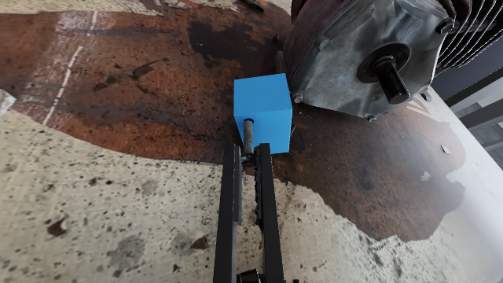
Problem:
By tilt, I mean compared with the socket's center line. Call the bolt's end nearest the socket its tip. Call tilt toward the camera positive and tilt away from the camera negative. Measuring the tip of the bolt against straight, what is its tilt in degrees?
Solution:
+3.5°
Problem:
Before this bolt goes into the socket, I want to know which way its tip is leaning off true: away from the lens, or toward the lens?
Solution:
Toward the lens
